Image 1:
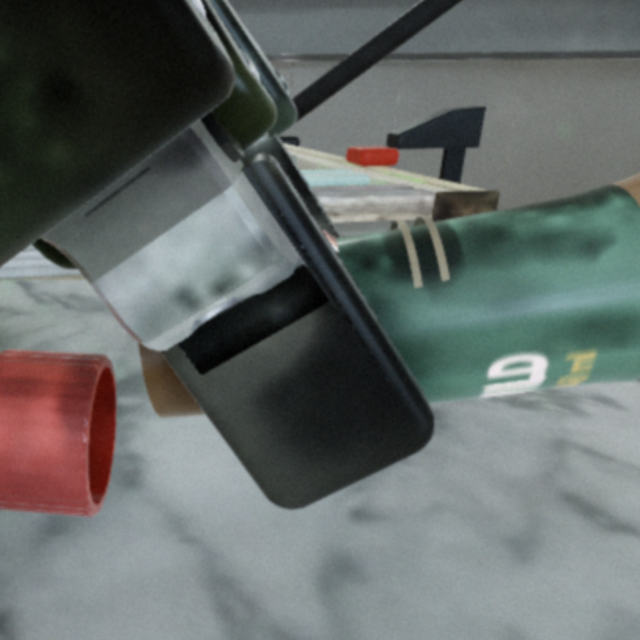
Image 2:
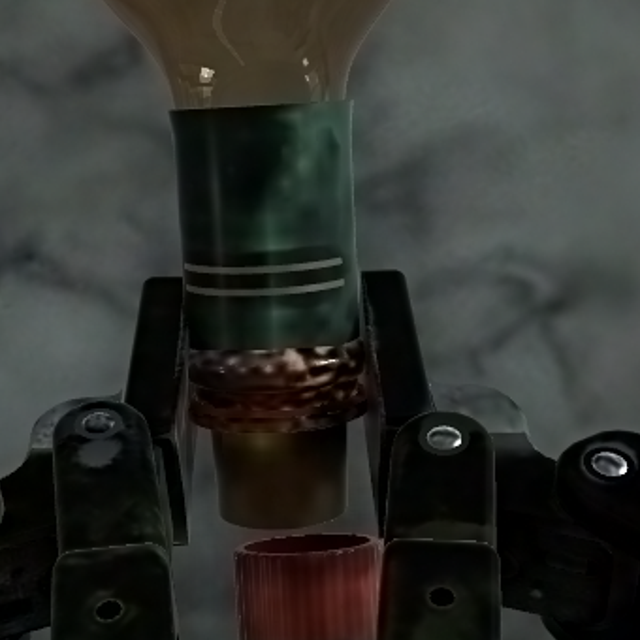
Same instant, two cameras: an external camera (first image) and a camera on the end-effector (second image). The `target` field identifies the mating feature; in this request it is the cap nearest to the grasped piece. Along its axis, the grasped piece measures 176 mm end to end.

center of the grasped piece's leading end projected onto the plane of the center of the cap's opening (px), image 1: (104, 350)
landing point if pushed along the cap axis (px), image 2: (286, 557)
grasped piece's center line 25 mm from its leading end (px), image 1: (334, 325)
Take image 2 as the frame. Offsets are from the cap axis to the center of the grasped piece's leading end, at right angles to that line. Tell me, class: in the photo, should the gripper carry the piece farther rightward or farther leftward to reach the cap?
It should carry it farther rightward.
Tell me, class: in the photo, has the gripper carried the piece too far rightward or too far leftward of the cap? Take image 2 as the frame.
It has carried it too far leftward.
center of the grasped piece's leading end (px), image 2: (283, 509)
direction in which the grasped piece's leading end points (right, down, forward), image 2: [0.05, 0.98, 0.21]
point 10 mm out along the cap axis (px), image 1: (170, 440)
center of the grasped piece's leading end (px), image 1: (153, 352)
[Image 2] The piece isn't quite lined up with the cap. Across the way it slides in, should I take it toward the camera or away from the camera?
away
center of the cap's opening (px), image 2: (307, 544)
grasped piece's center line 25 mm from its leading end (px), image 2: (274, 344)
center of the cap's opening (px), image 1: (102, 435)
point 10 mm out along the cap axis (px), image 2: (303, 480)
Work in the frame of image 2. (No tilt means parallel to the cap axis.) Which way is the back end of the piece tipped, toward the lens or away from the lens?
Toward the lens
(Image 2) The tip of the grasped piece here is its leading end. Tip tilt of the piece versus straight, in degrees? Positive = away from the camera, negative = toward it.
+12°
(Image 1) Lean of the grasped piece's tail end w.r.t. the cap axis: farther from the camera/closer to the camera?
closer
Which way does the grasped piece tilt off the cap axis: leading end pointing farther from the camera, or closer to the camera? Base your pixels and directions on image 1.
farther
